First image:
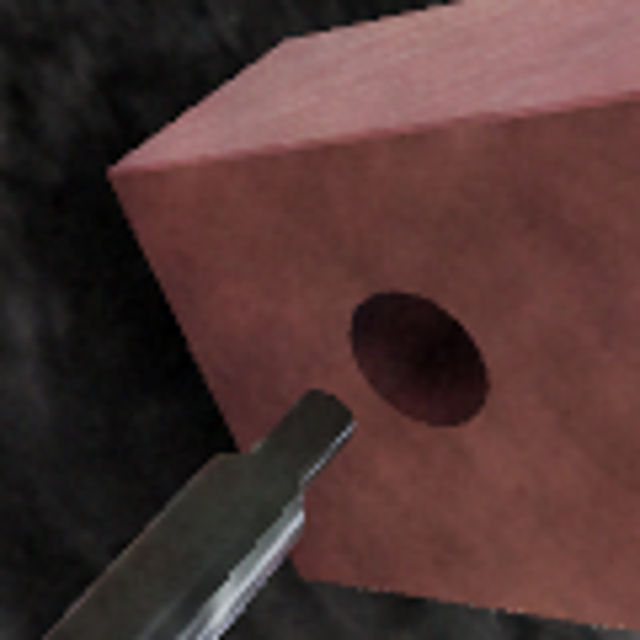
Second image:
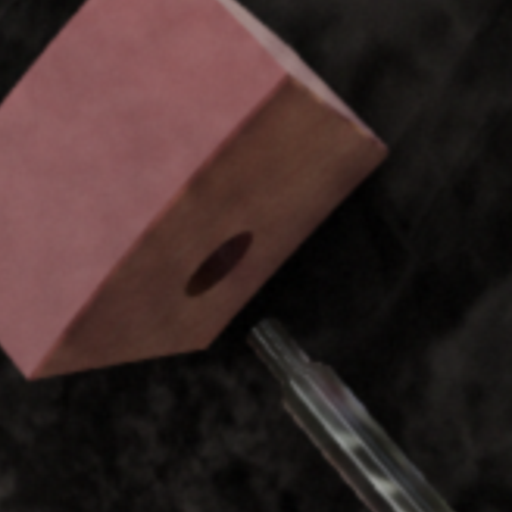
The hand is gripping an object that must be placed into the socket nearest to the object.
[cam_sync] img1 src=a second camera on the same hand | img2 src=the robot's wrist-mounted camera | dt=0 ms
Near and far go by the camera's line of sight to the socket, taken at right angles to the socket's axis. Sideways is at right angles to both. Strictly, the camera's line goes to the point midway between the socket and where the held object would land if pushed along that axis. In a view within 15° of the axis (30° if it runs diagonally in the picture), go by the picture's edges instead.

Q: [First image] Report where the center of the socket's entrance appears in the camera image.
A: [417, 361]
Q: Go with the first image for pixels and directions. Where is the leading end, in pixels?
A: [325, 417]
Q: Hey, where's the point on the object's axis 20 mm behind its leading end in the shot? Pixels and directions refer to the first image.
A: [208, 551]
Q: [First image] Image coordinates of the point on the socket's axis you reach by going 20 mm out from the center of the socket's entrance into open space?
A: [299, 485]
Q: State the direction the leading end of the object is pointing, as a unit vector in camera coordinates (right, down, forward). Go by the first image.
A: [0.50, -0.57, 0.65]
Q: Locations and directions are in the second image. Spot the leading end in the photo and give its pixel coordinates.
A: [260, 328]
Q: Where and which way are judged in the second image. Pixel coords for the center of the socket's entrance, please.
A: [219, 264]
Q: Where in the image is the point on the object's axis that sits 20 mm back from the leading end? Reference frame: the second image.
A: [332, 417]
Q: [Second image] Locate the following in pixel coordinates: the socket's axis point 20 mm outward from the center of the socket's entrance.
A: [295, 347]
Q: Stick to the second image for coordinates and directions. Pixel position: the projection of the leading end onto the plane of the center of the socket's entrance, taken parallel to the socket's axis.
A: [212, 275]
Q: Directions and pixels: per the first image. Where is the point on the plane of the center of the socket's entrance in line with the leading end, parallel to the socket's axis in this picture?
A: [401, 339]
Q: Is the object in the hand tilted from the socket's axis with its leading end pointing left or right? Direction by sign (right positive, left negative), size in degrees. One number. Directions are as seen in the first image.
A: -2
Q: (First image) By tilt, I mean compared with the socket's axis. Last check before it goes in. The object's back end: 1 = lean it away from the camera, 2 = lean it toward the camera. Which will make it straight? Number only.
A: 1
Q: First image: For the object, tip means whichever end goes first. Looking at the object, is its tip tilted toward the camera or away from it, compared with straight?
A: away
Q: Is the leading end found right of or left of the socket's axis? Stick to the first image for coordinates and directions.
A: left
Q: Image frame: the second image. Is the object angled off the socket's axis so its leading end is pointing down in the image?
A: no
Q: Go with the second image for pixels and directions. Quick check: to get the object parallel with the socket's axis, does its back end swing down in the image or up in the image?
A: up
